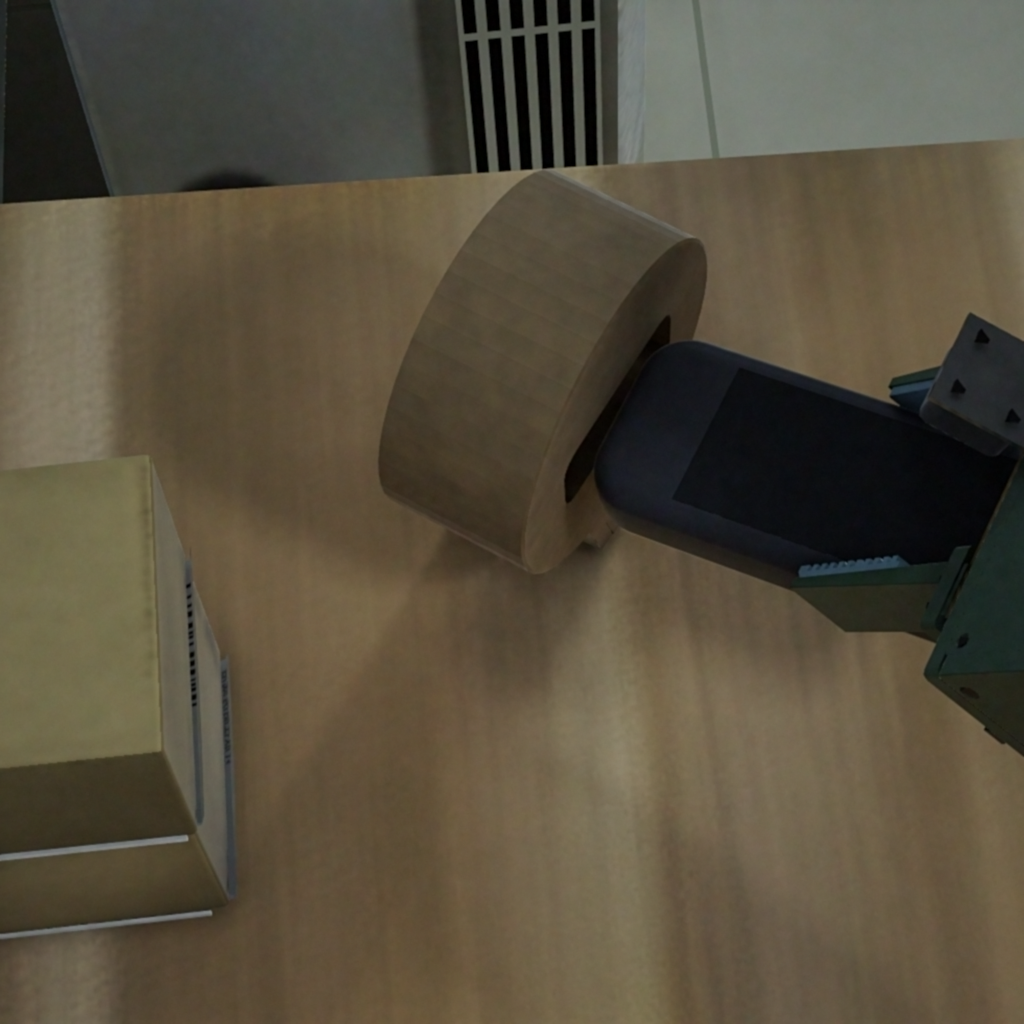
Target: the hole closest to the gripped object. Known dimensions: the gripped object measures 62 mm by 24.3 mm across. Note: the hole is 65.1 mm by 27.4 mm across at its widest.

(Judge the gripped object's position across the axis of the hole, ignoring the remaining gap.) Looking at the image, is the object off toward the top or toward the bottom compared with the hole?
It's off toward the bottom of the image.

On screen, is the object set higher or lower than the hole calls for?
lower

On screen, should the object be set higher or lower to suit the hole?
higher

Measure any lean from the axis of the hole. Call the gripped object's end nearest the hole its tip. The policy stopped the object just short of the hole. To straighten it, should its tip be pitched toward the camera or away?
Its tip should be pitched toward the camera.

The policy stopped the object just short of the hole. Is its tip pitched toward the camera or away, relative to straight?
Its tip is pitched away from the camera.

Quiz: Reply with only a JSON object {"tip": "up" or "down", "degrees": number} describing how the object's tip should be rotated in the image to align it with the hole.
{"tip": "up", "degrees": 7}

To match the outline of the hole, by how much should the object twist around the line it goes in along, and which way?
Clockwise, 3°.

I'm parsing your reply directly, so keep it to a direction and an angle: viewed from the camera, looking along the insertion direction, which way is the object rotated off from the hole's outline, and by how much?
counterclockwise 3°
